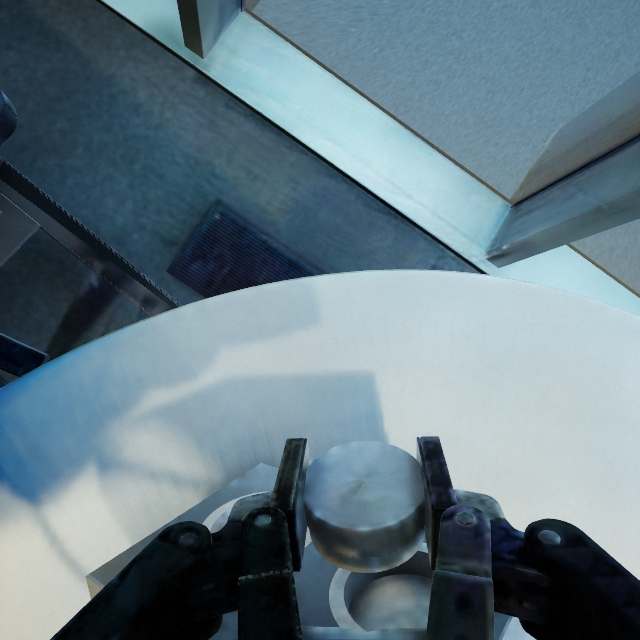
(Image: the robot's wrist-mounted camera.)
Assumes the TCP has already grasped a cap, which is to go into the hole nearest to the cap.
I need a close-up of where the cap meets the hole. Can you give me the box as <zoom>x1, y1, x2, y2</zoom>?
<zoom>230, 350, 520, 640</zoom>
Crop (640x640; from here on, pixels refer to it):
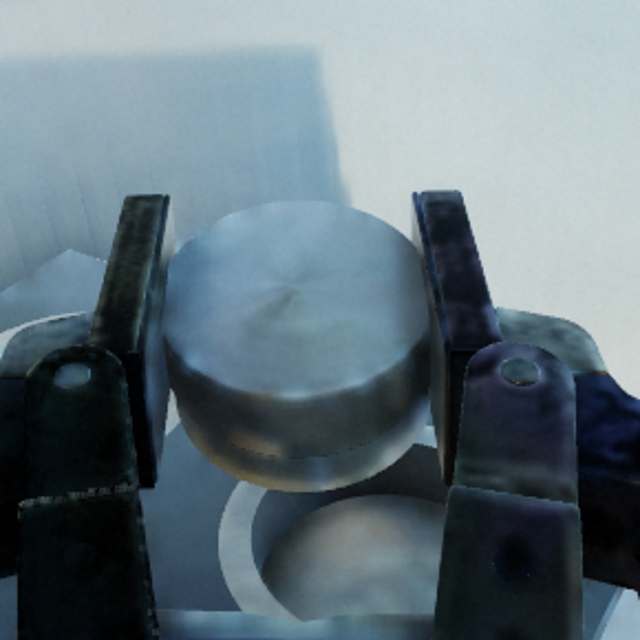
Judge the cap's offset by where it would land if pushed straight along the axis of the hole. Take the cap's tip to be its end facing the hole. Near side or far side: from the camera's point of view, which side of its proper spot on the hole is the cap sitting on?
Far side
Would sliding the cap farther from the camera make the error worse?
Yes
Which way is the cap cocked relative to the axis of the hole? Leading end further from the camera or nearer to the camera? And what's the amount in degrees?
11.1° further
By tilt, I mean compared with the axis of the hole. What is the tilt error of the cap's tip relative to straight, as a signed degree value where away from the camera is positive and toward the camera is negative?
+11.1°
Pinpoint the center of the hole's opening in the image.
(386, 532)
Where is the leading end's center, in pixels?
(302, 380)
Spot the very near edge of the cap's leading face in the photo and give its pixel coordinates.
(307, 492)
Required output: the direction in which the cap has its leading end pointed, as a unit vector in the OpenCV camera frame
[0.11, 0.90, 0.41]
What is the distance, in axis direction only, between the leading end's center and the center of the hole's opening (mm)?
25
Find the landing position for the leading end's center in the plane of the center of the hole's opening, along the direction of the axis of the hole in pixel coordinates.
(314, 522)
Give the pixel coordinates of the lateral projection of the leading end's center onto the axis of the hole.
(376, 387)
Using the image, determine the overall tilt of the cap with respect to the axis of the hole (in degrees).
11.1
